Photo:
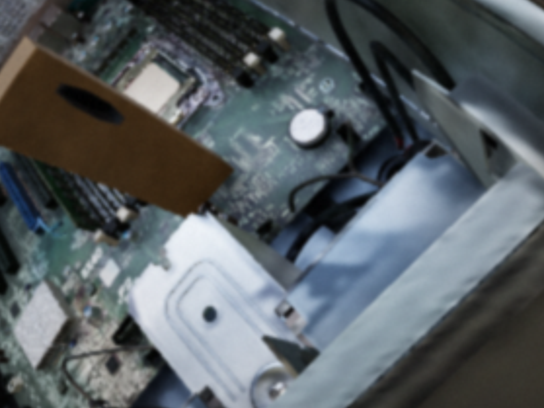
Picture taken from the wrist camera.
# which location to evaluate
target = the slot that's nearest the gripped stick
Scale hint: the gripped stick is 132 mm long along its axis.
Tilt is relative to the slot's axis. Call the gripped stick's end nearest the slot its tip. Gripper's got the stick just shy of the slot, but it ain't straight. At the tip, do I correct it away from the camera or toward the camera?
Toward
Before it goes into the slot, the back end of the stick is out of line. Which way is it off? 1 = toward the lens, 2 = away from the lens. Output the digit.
1
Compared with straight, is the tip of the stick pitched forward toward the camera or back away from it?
The tip is pitched back away from the camera.
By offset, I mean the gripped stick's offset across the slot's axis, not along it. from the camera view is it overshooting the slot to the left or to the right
to the left
